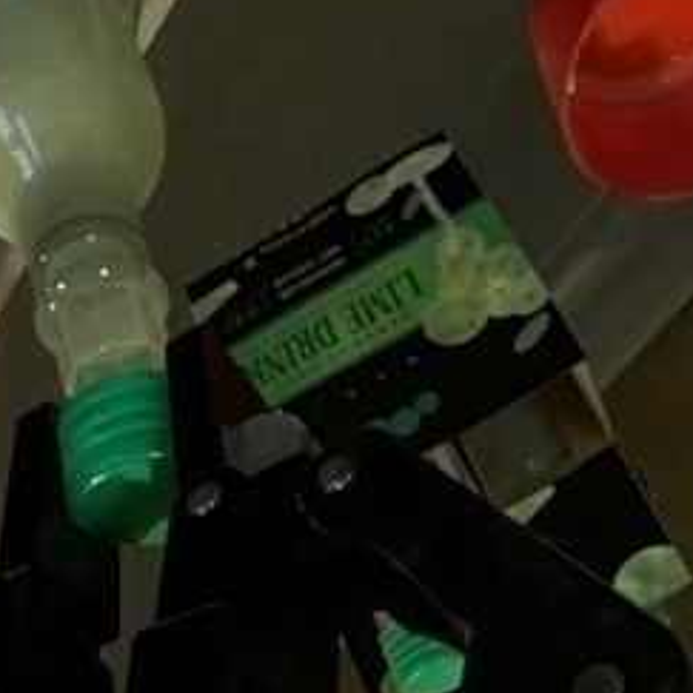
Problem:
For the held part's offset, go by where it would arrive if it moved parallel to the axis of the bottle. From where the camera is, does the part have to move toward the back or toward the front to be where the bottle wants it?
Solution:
back
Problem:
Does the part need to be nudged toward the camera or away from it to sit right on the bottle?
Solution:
Away from it
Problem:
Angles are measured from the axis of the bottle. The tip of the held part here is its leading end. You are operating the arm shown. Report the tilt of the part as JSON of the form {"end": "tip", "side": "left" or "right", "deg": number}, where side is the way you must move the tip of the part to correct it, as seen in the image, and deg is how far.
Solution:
{"end": "tip", "side": "left", "deg": 6}
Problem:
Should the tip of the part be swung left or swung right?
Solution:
It should be swung left.
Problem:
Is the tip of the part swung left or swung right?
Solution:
It's swung right.
